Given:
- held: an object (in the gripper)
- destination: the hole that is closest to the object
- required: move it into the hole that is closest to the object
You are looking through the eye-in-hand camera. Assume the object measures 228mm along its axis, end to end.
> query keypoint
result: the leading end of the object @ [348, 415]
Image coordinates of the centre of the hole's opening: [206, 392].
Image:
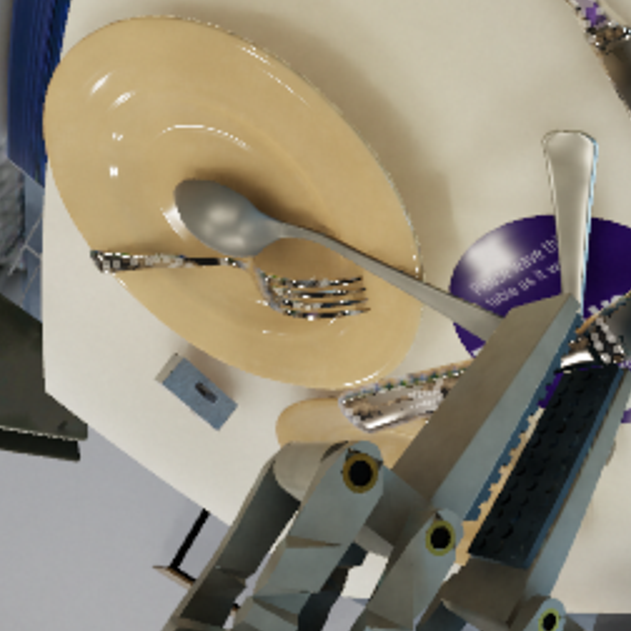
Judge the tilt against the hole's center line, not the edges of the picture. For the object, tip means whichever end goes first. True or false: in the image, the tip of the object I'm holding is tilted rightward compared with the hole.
False
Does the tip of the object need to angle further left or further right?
Further right
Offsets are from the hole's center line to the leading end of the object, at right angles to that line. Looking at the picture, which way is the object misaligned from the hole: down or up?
Up
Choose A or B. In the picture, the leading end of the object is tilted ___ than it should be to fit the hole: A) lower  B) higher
A
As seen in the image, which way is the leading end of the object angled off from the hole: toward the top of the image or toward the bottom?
bottom
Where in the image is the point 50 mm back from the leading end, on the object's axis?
[434, 389]
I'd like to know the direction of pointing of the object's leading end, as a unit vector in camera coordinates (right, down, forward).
[-0.61, 0.16, 0.77]
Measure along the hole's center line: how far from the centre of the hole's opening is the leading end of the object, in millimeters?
Can't tell exactly when looking along the axis: probably 197 to 241 mm. A side view would help.
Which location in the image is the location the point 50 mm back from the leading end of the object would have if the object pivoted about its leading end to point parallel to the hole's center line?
[425, 436]
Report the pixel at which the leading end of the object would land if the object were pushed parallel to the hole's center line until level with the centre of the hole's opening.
[204, 377]
